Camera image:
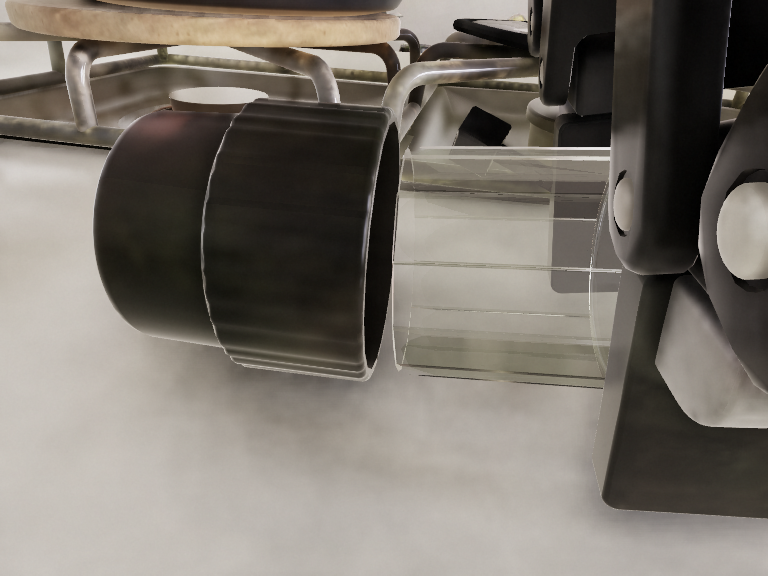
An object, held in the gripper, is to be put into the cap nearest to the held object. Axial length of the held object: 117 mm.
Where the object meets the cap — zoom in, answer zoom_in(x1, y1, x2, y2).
zoom_in(318, 50, 768, 500)
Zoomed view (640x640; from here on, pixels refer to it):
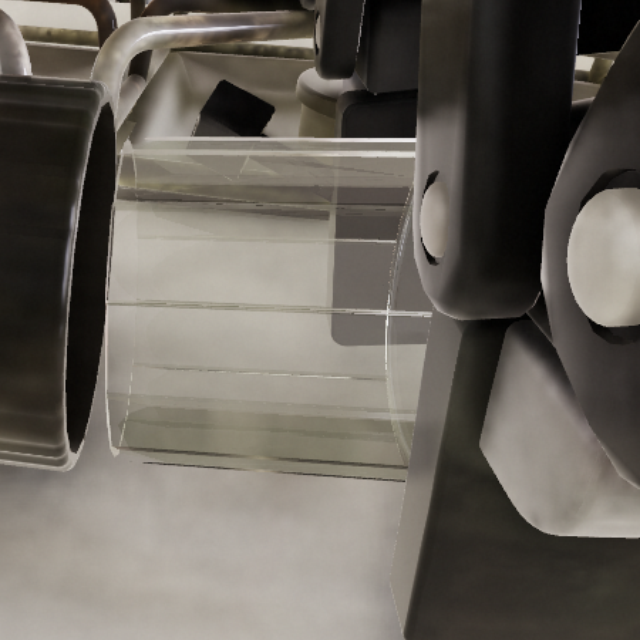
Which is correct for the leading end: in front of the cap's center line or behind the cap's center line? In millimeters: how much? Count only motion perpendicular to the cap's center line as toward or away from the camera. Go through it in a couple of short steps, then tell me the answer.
Leading end at (123, 300), cap at (94, 281)
Gap along the axis ≈ 3.5 mm
Pushed straight in, it lands at (94, 297)
Its miss has a component of 1.3 px away from the viewer
Scale that way ≈ 0.86 px/mm
Offset = 1.3 / 0.86 = 1.5 mm
=> behind, 1.5 mm
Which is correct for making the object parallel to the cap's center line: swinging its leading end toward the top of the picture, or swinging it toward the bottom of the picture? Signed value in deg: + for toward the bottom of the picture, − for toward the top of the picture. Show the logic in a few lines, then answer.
Leading end at (123, 300)
30 mm back along its center line: (392, 311)
If it were straight, that would be at (388, 327)
The difference has a component of 15.9 px toward the top of the picture
At about 8.97 px/mm, that's 15.9 / 8.97 = 1.8 mm
Its tail end leans asin(1.8 / 30) = 3° that way, so its leading end points toward the bottom of the picture
=> -3
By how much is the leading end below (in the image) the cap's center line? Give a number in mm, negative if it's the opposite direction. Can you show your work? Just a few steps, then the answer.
Leading end at (123, 300), cap at (94, 281)
Gap along the axis ≈ 3.5 mm
Pushed straight in, it lands at (94, 297)
Its miss has a component of 15.9 px toward the bottom of the picture
Scale that way ≈ 8.64 px/mm
Offset = 15.9 / 8.64 = 1.8 mm
=> +1.8
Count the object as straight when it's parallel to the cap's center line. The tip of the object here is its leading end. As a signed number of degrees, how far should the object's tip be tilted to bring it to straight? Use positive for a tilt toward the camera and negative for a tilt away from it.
+2°
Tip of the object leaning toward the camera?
No
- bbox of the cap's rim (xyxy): [65, 104, 115, 453]
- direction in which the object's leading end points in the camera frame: [-0.99, -0.05, 0.13]
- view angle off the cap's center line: 84°
